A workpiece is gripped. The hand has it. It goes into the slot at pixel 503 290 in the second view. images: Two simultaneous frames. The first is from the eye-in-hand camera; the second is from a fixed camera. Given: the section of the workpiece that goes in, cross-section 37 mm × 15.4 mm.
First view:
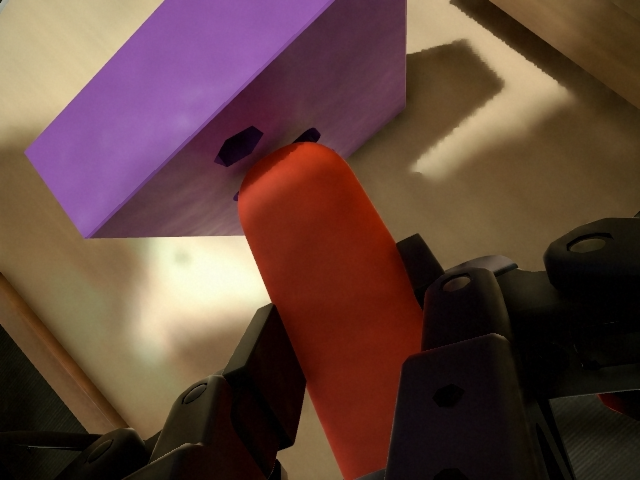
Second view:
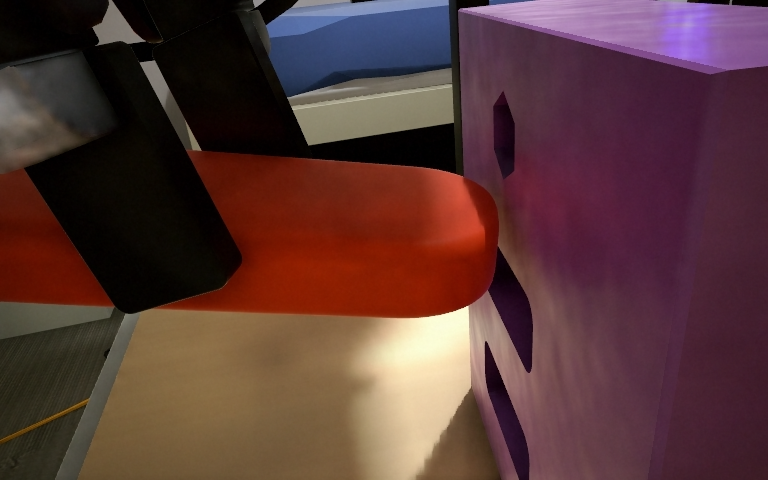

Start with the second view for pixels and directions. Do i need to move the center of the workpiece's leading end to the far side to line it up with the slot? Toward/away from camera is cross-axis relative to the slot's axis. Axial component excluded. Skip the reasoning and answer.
yes
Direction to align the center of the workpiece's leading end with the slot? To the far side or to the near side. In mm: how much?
far side, 10 mm
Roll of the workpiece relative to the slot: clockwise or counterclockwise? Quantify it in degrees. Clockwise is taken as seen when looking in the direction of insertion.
clockwise, 4°
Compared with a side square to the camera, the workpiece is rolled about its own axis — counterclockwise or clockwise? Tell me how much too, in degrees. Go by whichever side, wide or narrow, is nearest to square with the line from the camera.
clockwise, 29°
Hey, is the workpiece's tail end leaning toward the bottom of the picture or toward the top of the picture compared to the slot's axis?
up
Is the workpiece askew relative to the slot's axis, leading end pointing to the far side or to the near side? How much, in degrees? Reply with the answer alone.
near side, 6°
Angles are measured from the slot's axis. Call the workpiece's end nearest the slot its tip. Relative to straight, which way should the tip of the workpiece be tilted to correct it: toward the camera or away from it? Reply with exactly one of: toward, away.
away
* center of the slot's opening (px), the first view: [277, 167]
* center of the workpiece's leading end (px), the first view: [276, 157]
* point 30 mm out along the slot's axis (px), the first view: [329, 232]
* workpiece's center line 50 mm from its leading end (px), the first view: [347, 299]
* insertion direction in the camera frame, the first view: [-0.62, -0.78, 0.12]
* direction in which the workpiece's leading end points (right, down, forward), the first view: [-0.44, -0.88, 0.18]
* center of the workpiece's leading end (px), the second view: [496, 239]
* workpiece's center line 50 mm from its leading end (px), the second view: [242, 225]
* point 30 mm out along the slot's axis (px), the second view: [359, 307]
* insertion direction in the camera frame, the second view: [0.99, -0.12, 0.02]
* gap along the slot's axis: 2 mm
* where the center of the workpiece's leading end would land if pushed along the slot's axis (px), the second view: [508, 238]
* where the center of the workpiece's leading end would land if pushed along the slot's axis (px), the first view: [272, 152]
